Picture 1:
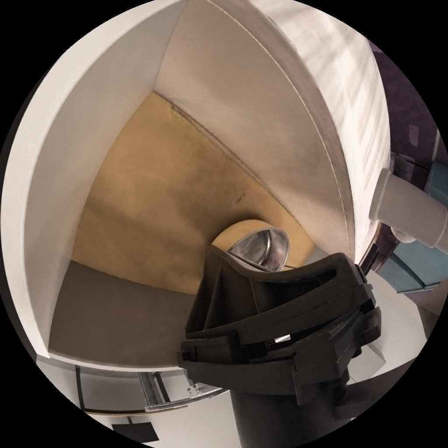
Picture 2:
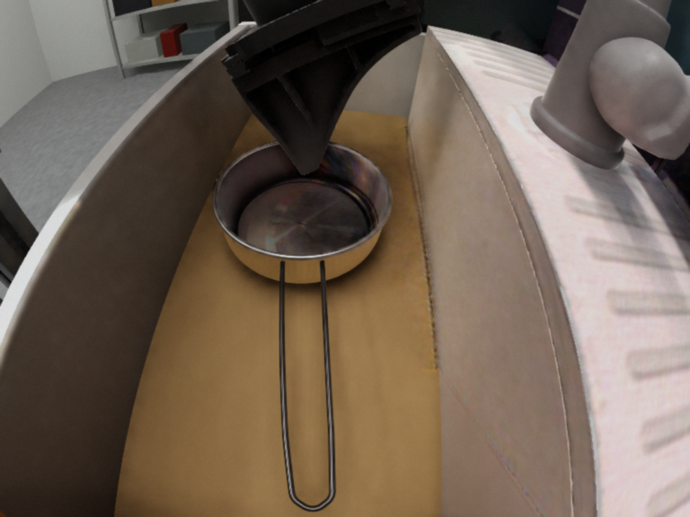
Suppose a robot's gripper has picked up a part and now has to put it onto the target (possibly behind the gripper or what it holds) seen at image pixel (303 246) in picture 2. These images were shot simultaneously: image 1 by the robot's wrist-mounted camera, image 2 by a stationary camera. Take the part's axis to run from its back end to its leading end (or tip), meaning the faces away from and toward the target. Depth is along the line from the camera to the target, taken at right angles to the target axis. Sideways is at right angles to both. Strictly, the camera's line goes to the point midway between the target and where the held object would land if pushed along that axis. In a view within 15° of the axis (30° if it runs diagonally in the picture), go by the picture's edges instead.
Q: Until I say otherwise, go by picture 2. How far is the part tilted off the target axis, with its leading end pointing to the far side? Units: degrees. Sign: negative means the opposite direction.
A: 0

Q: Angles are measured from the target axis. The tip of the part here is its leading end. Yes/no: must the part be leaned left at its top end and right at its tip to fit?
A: yes

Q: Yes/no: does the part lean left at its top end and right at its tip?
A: no

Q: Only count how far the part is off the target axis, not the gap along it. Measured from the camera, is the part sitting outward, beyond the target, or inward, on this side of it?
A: Outward

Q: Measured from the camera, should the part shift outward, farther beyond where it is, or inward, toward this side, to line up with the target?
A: Inward
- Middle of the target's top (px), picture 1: (247, 255)
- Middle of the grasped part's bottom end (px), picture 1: (239, 255)
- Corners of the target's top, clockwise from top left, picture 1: (151, 90), (317, 245), (273, 301), (70, 260)
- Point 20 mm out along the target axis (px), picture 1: (256, 264)
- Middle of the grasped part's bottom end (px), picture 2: (302, 224)
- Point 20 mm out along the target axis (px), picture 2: (302, 223)
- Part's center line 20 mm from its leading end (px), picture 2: (302, 201)
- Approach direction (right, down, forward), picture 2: [-0.07, 0.60, 0.80]
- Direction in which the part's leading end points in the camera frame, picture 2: [-0.10, 0.60, 0.79]
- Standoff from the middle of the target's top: 2.4 mm
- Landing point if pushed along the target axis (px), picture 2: (302, 227)
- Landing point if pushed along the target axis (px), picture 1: (238, 253)

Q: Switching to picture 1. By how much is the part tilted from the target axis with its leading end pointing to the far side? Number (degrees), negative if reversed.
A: 1

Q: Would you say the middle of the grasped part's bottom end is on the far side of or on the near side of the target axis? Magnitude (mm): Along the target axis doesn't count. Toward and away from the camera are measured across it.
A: 13.8 mm to the near side

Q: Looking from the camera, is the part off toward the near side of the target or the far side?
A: Near side
